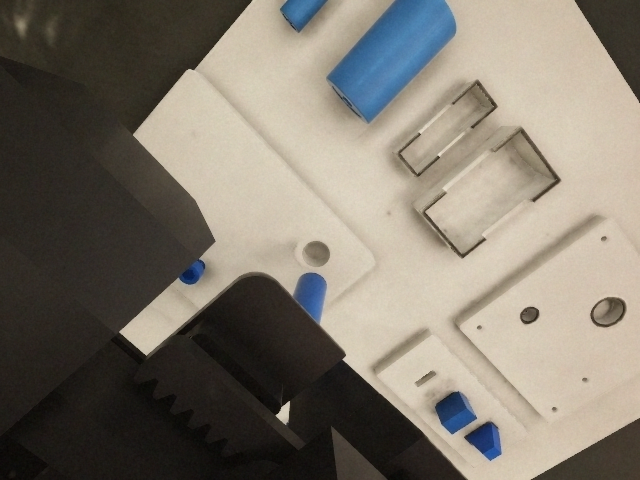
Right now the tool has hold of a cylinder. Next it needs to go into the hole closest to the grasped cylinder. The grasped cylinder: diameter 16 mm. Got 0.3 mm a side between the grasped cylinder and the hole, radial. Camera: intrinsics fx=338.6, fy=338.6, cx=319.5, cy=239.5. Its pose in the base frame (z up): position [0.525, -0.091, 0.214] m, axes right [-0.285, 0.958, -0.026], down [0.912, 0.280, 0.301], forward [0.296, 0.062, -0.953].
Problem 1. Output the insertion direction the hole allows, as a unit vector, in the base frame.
[0.00, 0.00, -1.00]

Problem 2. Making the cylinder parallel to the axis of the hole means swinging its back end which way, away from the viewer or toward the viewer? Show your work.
Leading end at (312, 285)
20 mm back along its center line: (306, 307)
If it were straight, that would be at (310, 303)
The difference has a component of 4.4 px away from the viewer
At about 1.89 px/mm, that's 4.4 / 1.89 = 2.3 mm
Its back end leans asin(2.3 / 20) = 7° that way, so its leading end points toward the viewer
Answer: Toward

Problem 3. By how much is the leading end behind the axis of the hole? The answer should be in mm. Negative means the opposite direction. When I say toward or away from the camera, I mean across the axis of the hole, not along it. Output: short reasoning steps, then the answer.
Leading end at (312, 285), hole at (316, 254)
Gap along the axis ≈ 30.7 mm
Pushed straight in, it lands at (314, 263)
Its miss has a component of 9.6 px away from the viewer
Scale that way ≈ 1.53 px/mm
Offset = 9.6 / 1.53 = 6.3 mm
Answer: 6.3

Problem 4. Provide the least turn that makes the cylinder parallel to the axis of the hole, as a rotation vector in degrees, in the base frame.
[-3, -7, 0]

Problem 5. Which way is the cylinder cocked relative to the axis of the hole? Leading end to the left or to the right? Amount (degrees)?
5° right

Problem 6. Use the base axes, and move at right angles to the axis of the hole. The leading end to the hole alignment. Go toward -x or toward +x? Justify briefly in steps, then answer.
Move to the right ≈ 0.3 mm, along [-0.18, 0.98, 0.00]
Move away from the viewer ≈ -6.3 mm, along [0.98, 0.18, 0.00]
x: 0.3 × -0.18 + -6.3 × 0.98 = -6.2 mm
Answer: -x

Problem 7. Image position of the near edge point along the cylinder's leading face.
(313, 272)

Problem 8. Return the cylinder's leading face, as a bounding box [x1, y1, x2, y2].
[297, 272, 327, 298]

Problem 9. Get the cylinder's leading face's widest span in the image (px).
30

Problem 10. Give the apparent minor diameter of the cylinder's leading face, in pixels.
26

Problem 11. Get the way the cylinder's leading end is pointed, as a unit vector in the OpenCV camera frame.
[0.12, -0.40, 0.91]

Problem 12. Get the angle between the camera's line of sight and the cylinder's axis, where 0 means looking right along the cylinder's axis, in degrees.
32

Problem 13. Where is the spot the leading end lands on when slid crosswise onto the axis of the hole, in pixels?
(313, 274)

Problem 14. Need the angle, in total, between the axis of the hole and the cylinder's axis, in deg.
8

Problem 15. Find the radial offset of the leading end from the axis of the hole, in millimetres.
6.3
